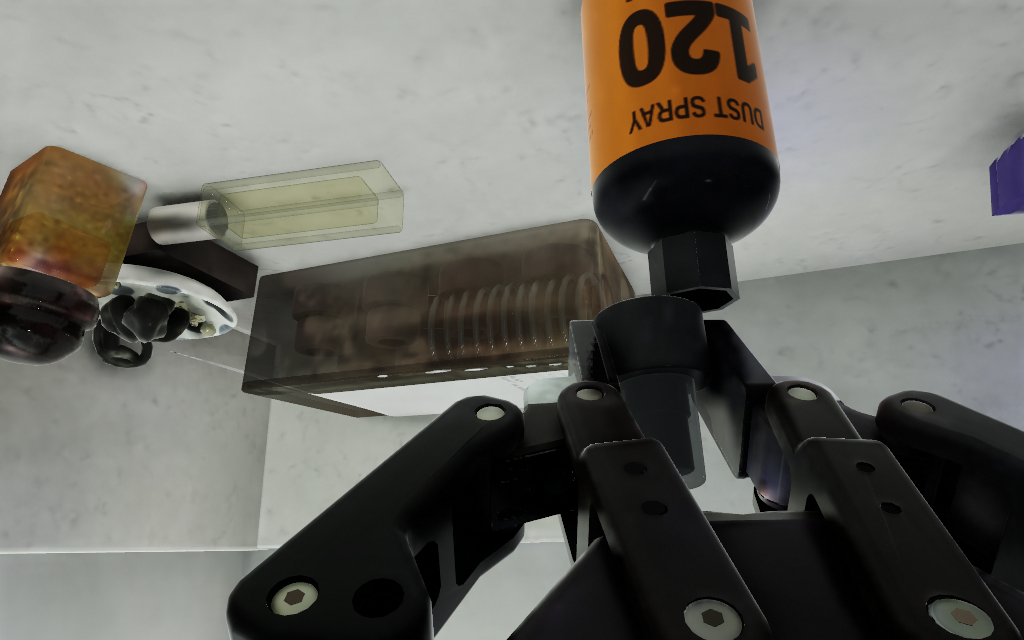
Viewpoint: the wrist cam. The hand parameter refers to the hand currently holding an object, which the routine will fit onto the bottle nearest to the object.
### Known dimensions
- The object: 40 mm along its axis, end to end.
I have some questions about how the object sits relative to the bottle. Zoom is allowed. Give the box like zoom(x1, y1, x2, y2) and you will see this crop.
zoom(480, 210, 760, 490)
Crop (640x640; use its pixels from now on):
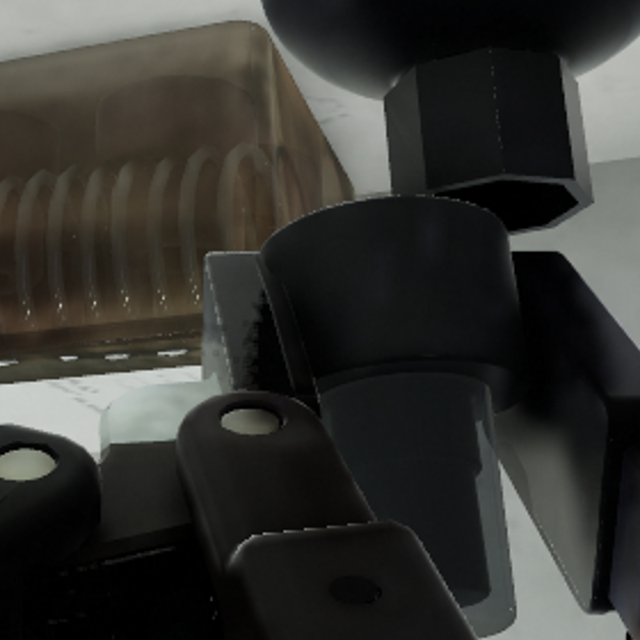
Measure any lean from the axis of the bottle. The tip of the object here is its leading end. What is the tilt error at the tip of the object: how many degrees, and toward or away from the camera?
5.3° away from the camera
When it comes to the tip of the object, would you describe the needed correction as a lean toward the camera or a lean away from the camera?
Toward
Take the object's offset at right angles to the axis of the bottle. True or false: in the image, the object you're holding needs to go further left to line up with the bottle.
False
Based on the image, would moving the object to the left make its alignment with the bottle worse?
Yes
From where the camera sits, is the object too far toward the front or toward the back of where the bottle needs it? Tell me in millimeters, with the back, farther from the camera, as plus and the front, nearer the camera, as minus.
-4.5 mm
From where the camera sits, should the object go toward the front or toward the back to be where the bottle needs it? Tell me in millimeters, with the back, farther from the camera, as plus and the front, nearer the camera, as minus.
+4.5 mm
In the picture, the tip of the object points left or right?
left
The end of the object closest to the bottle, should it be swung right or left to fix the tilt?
It should be swung right.
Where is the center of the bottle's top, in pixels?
(491, 209)
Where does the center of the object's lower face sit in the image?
(380, 246)
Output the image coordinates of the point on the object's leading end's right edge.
(507, 230)
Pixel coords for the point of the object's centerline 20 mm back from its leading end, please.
(403, 428)
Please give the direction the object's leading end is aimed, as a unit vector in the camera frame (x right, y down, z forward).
[-0.03, -0.91, 0.41]
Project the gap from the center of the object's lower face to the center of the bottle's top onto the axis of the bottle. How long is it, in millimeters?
4.5 mm
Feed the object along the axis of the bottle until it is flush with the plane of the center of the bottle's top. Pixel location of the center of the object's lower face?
(376, 206)
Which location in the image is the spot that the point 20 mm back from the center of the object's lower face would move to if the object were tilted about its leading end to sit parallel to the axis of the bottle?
(396, 434)
